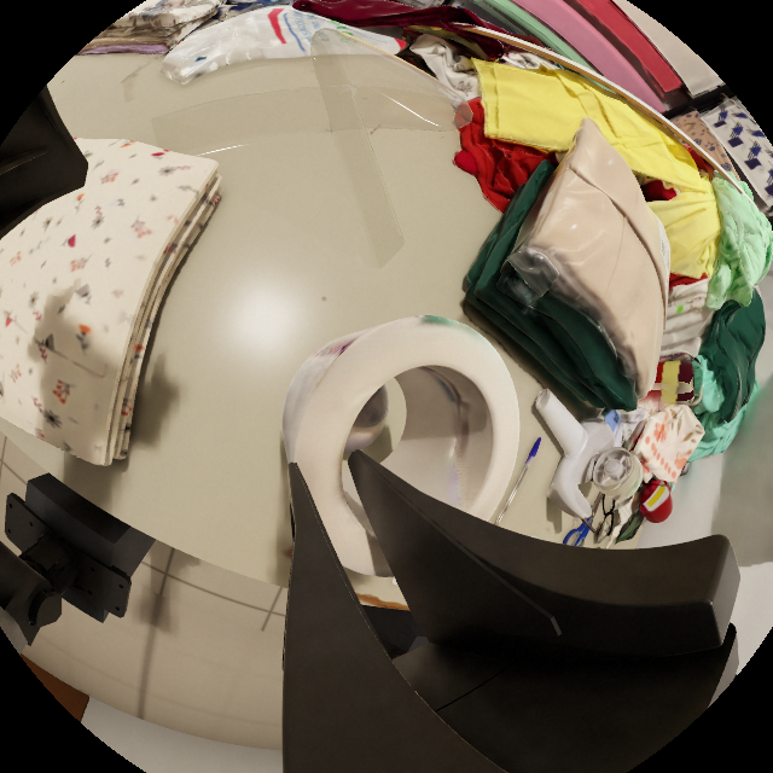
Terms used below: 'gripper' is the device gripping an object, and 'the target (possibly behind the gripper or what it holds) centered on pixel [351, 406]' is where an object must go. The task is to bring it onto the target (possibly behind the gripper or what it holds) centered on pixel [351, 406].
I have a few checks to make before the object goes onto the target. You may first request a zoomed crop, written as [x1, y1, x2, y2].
[250, 320, 480, 550]
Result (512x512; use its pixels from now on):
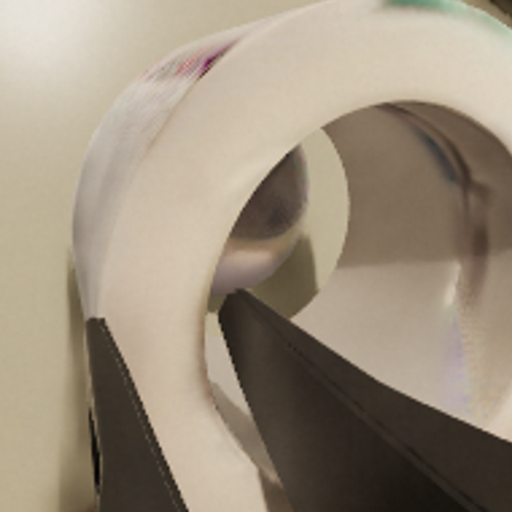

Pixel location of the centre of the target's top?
(226, 191)

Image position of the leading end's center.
(245, 220)

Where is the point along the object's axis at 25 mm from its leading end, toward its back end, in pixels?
(271, 236)

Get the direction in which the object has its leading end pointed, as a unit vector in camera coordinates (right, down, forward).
[-0.38, -0.09, 0.92]

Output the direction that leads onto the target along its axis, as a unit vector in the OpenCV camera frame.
[-0.37, 0.03, 0.93]

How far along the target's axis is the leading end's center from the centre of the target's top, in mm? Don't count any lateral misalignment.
Unclear from this far: roughly 1 to 27 mm. A closer look would help.

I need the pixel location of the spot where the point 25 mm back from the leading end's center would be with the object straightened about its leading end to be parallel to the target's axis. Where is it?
(270, 225)

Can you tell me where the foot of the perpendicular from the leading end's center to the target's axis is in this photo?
(246, 193)

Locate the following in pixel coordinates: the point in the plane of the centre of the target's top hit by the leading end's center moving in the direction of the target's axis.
(225, 216)

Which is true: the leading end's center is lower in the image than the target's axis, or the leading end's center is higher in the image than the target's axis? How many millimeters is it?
8.5 mm lower

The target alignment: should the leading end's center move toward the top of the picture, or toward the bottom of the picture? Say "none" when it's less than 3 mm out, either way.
Up

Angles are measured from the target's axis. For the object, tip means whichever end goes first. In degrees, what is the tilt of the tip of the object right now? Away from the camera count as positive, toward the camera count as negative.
-1.9°

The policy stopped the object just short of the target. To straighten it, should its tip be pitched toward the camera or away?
Its tip should be pitched away from the camera.

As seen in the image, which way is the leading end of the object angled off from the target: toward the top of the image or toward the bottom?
top

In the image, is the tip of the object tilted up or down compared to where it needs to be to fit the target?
up
